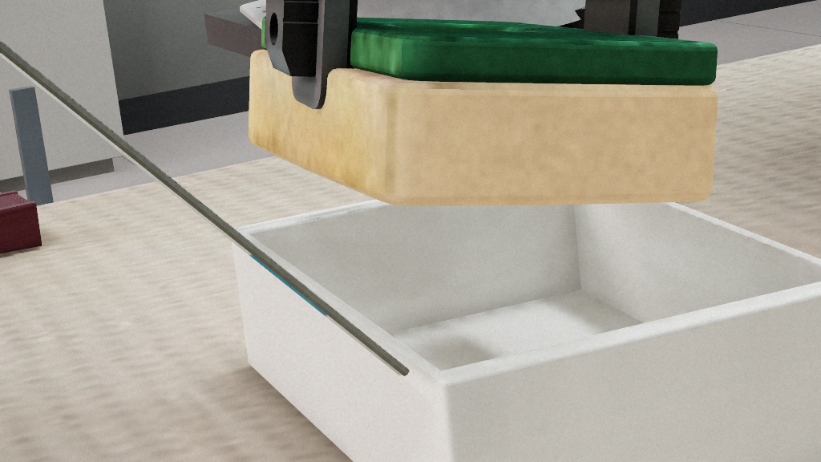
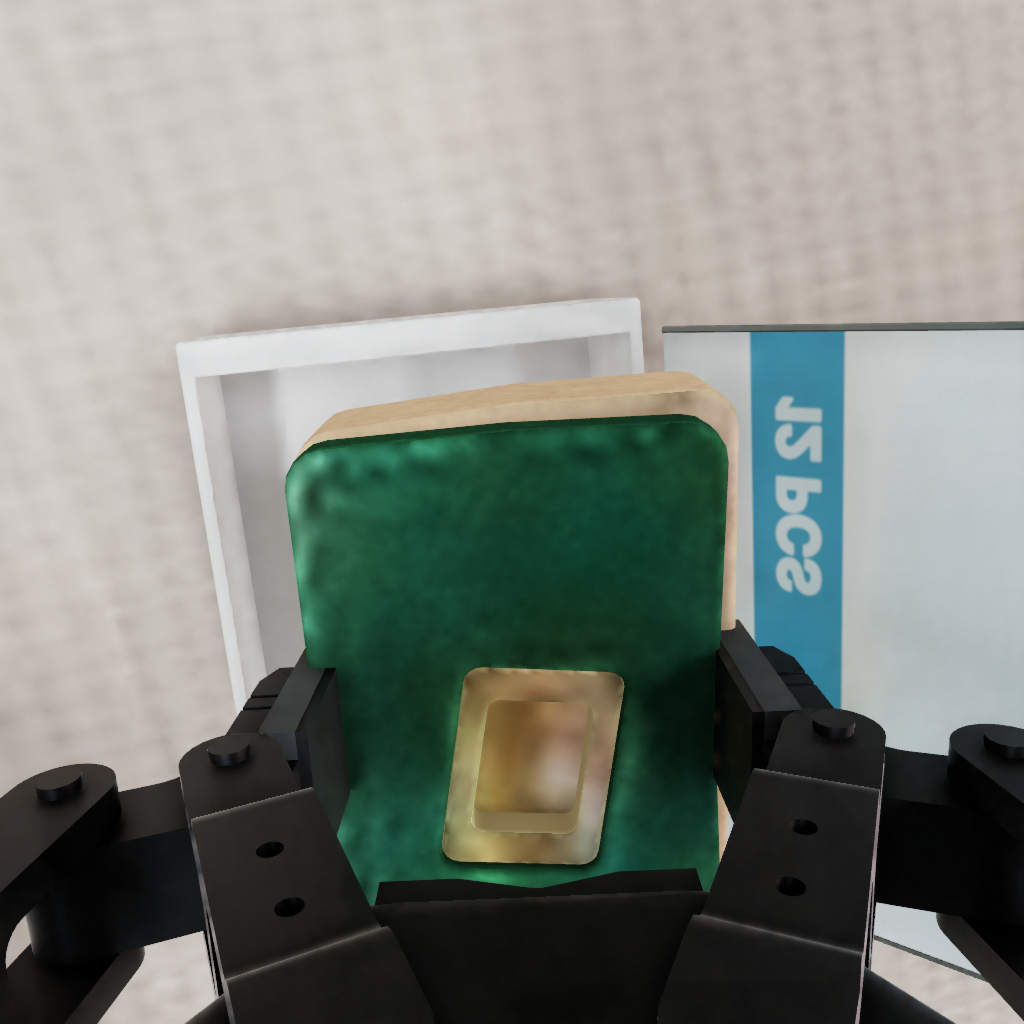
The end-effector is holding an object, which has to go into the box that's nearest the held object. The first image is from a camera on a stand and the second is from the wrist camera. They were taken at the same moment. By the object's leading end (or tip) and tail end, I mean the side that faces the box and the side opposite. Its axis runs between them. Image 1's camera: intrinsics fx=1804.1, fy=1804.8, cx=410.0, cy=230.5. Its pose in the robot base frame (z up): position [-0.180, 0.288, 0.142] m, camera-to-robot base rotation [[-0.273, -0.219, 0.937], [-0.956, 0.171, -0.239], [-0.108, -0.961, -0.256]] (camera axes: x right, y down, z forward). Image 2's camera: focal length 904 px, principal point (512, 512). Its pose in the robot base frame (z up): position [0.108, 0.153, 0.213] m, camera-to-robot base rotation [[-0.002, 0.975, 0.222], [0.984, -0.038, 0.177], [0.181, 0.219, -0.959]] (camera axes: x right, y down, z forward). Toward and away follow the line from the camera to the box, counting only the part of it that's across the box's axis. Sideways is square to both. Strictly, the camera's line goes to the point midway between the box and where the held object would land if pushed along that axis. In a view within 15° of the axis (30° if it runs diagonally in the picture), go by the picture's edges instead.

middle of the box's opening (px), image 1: (514, 249)
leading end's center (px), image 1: (460, 170)
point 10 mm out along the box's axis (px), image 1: (510, 205)
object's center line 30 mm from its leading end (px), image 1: (466, 27)
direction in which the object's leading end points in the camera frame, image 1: [-0.04, 0.99, 0.14]
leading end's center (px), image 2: (521, 677)
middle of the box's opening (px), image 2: (453, 650)
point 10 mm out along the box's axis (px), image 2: (459, 668)
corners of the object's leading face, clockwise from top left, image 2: (300, 391), (709, 367), (705, 914), (368, 932)
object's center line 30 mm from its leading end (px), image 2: (525, 766)
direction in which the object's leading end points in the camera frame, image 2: [-0.01, -0.29, 0.96]
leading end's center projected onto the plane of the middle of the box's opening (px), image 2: (503, 640)
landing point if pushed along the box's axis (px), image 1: (470, 259)

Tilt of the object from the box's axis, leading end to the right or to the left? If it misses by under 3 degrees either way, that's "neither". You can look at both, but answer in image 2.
right

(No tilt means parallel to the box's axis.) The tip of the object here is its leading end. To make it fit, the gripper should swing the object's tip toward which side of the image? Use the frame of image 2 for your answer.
Left

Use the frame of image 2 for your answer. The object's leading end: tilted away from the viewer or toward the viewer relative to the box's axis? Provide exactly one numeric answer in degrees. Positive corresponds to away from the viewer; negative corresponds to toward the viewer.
0

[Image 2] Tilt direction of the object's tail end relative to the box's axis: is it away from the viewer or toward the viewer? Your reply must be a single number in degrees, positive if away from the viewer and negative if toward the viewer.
0

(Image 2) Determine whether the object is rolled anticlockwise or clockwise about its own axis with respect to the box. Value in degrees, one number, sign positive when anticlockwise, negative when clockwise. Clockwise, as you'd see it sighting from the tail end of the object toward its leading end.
-1

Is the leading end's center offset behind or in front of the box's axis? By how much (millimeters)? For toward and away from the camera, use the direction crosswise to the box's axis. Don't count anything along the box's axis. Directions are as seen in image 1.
in front, 4.4 mm

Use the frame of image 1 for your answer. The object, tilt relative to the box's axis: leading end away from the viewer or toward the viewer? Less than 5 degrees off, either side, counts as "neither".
toward
